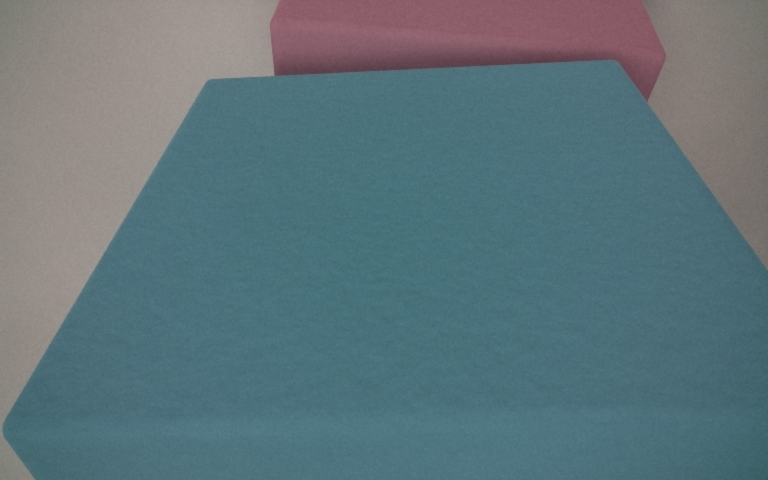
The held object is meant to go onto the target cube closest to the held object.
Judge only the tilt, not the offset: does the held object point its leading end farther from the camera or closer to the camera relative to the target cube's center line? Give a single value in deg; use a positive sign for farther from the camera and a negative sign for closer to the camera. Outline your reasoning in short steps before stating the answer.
If it were straight, the held object would be seen about 46° from end-on
It's seen about 37° from end-on
Its rear end leans 46 - 37 = 9° closer to the camera, so its leading end points farther from the camera
Final answer: 9
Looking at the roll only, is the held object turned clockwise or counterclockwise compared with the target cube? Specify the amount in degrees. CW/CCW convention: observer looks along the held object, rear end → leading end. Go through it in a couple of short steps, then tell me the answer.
Across its leading end, its midline runs from (244, 237) to (589, 225)
Matched to the target cube, that would run from (241, 221) to (585, 240)
So it's rolled about 6° counterclockwise
Final answer: 6° counterclockwise
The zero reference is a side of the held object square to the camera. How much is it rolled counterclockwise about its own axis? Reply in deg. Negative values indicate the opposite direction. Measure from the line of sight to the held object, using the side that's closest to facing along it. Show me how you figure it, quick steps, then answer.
Across its leading end, its midline runs from (244, 237) to (589, 225)
Square to the camera, that would run from (244, 236) to (588, 225)
So it's rolled about 0°
Final answer: 0
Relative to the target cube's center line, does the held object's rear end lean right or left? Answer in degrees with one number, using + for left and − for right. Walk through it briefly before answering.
Leading end at (414, 231)
30 mm back along its center line: (418, 364)
If it were straight, that would be at (404, 384)
The difference has a component of 13.5 px right
At about 7.23 px/mm, that's 13.5 / 7.23 = 1.9 mm
Its rear end leans asin(1.9 / 30) = 4° that way, so its leading end points left
Final answer: -4
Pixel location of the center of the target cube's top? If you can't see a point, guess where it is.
(443, 187)
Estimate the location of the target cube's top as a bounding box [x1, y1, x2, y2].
[265, 19, 673, 302]
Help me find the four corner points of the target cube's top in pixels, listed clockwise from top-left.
(265, 19), (673, 53), (565, 302), (291, 277)
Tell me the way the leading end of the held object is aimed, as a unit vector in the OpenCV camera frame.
[0.02, -0.62, 0.79]
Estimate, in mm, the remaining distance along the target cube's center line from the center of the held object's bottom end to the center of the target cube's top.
11.3 mm
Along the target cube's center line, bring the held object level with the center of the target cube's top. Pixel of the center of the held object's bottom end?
(417, 187)
